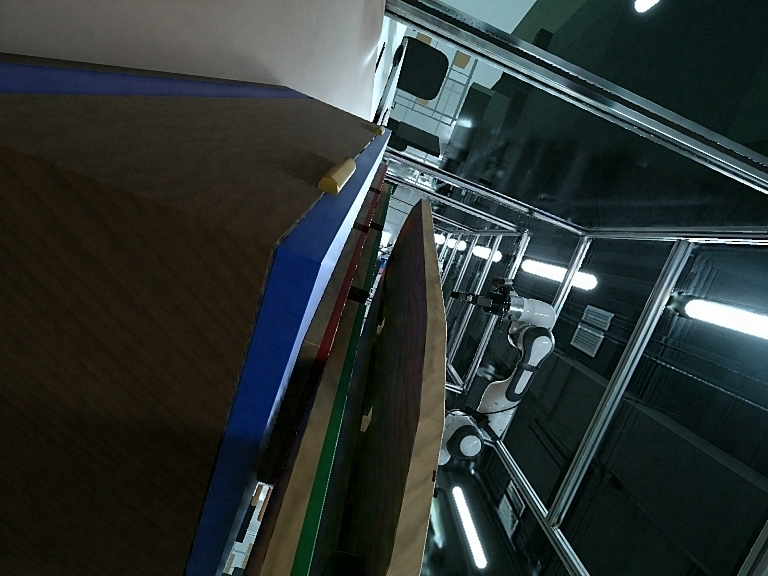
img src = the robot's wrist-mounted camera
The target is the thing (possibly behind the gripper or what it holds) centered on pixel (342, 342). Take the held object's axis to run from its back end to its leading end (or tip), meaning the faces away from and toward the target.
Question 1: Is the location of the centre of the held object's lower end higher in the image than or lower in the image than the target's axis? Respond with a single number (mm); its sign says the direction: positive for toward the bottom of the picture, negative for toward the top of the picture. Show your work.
Leading end at (374, 355), target at (342, 342)
Gap along the axis ≈ 17.6 mm
Pushed straight on, it lands at (342, 344)
Its miss has a component of 2.5 px toward the bottom of the picture
Scale that way ≈ 1.97 px/mm
Offset = 2.5 / 1.97 = 1.3 mm
Answer: 1.3
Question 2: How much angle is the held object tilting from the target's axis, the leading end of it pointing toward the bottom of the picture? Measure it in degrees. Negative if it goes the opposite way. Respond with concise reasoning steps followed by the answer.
Leading end at (374, 355)
10 mm back along its center line: (392, 362)
If it were straight, that would be at (392, 362)
The difference has a component of 0.2 px toward the bottom of the picture
At about 1.97 px/mm, that's 0.2 / 1.97 = 0.1 mm
Its back end leans asin(0.1 / 10) = 1° that way, so its leading end points toward the top of the picture
Answer: -1
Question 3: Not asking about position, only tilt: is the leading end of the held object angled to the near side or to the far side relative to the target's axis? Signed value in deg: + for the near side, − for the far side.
0
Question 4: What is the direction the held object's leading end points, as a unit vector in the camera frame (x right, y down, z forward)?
[-0.93, -0.36, -0.10]
